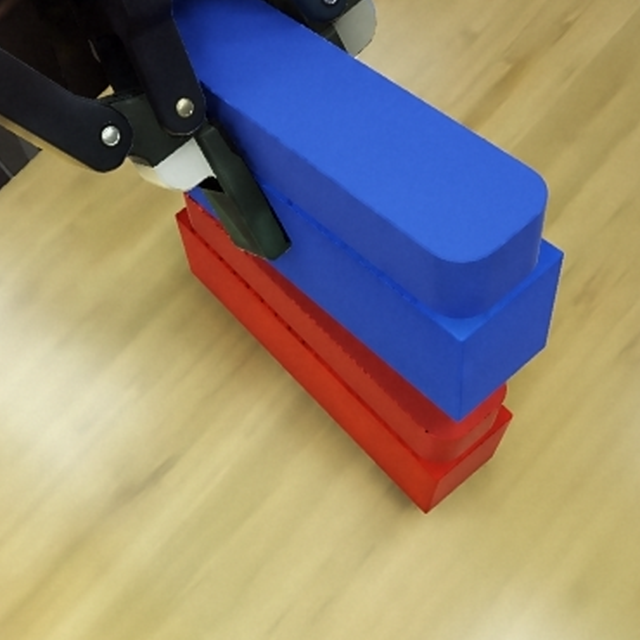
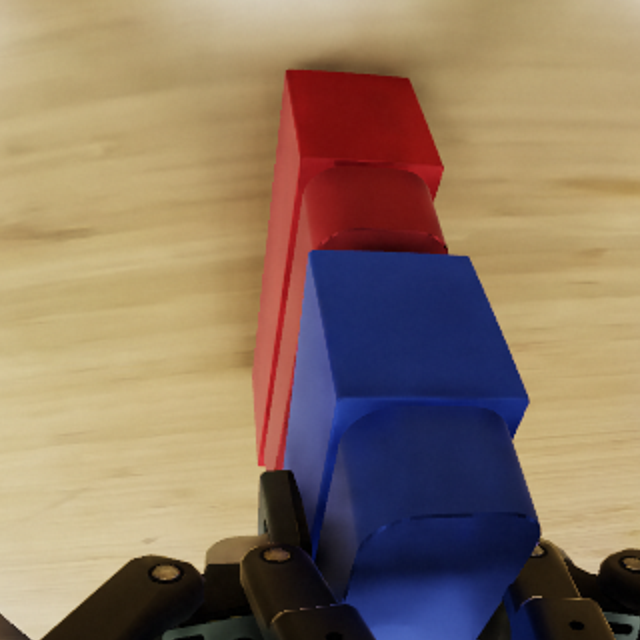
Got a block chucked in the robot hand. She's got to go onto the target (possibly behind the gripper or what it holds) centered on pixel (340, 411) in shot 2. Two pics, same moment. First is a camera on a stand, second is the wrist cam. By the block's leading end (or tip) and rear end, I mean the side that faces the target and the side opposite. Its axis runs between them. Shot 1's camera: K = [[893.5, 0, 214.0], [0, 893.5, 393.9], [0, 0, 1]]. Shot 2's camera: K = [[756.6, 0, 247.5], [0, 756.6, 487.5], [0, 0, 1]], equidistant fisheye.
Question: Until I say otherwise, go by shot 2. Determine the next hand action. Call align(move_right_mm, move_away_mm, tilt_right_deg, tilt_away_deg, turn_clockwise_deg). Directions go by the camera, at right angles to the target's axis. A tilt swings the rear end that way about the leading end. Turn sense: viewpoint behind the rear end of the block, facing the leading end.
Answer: align(0.2, 0.1, -2, 8, 1)
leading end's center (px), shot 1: [330, 247]
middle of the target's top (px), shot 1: [331, 275]
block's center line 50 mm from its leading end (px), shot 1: [309, 115]
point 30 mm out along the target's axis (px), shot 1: [331, 219]
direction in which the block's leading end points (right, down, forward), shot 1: [0.21, 0.48, 0.85]
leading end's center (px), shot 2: [346, 465]
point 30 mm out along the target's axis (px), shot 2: [353, 516]
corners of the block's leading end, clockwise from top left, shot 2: [308, 249], [471, 255], [365, 590], [267, 594]
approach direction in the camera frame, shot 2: [-0.05, -0.88, 0.48]
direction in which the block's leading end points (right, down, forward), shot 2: [-0.06, -0.80, 0.60]
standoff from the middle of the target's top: 16.1 mm
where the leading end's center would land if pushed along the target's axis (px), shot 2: [339, 410]
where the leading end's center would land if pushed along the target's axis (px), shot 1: [330, 275]
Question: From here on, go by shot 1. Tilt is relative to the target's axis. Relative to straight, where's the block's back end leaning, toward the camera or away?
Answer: It's leaning away from the camera.
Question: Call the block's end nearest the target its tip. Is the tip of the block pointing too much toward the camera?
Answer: Yes
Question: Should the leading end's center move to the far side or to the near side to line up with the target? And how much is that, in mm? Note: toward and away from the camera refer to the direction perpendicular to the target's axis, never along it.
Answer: far side, 0.1 mm
